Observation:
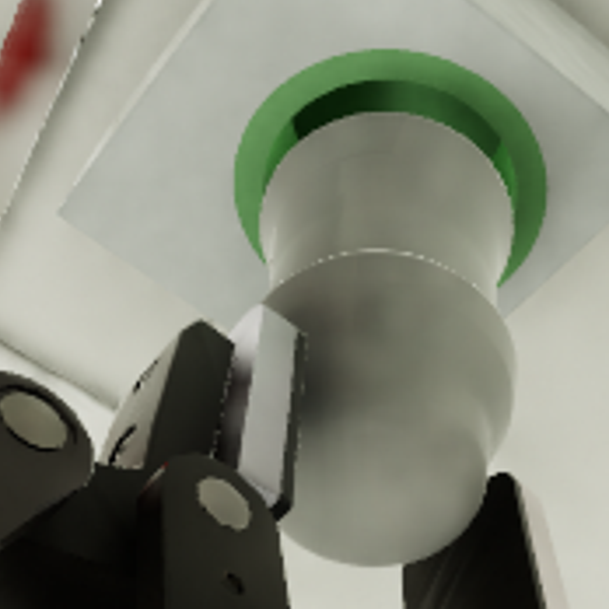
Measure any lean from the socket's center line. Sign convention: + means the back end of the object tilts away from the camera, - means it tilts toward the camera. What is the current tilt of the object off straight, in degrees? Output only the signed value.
-5

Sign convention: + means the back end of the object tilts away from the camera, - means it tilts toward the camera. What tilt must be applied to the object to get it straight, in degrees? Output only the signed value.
+5
